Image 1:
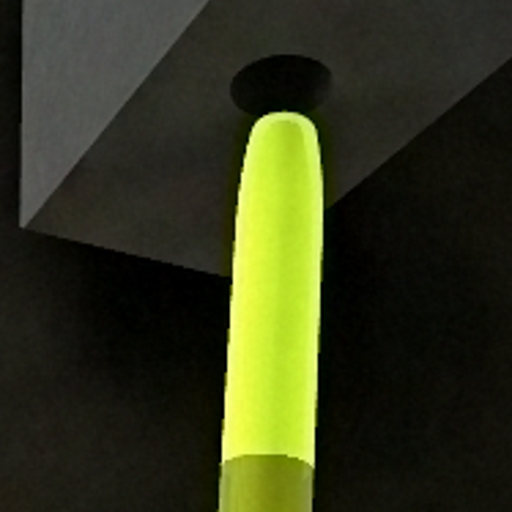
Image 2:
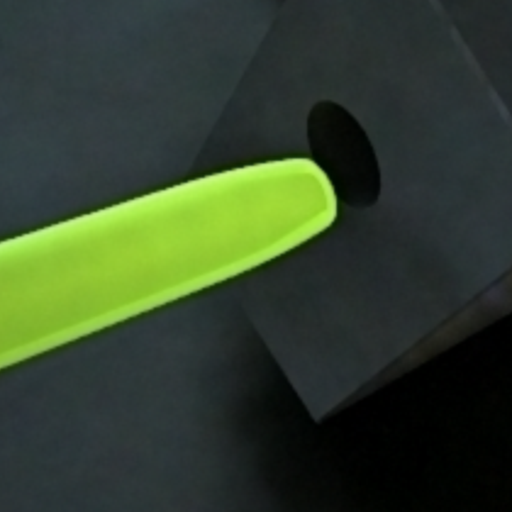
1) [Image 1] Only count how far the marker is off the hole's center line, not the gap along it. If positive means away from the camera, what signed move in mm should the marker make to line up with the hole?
-3.7 mm
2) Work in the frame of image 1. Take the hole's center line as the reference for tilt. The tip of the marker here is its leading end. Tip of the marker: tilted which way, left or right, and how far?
5° to the right
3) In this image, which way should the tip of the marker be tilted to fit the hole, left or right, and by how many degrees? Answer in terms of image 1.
Left, 5 degrees
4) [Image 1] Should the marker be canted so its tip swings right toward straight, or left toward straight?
Left
